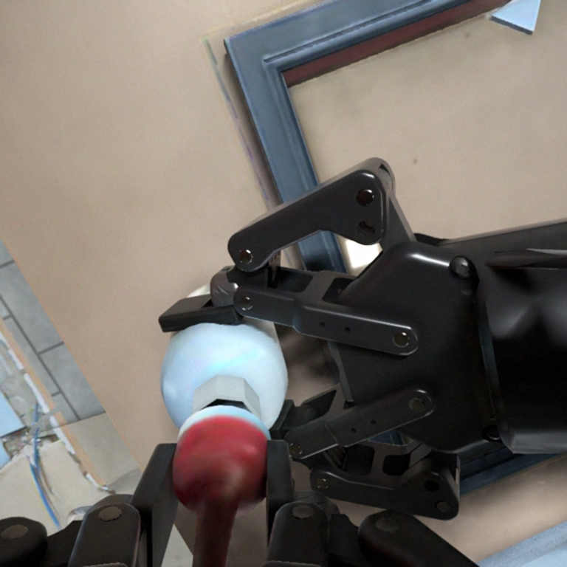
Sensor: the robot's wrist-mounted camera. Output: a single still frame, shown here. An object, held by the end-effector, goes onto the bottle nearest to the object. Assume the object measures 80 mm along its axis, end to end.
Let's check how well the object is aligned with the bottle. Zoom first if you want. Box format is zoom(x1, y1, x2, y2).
zoom(100, 307, 360, 567)
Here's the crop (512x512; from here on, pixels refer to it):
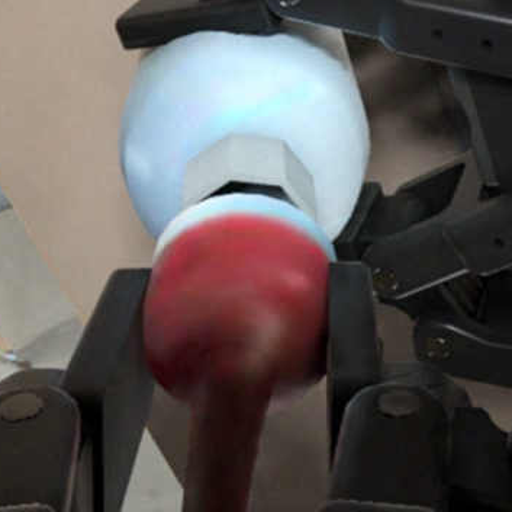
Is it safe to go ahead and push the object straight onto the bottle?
Not yet. Tilt the object's tail end 4 degrees right and 5 degrees closer to the camera, pivoting on its leading end. Move the object 2.1 mm closer to the camera. Then push it straight on.
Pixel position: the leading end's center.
(245, 269)
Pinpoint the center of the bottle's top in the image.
(245, 237)
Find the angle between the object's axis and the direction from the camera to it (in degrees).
39
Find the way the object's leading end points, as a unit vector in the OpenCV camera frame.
[-0.03, -0.35, 0.94]
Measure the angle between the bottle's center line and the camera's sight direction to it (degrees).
32
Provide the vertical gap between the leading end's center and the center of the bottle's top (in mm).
6.4
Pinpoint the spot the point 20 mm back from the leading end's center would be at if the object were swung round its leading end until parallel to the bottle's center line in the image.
(245, 347)
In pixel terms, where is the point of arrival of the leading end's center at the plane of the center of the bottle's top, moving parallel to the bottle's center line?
(245, 248)
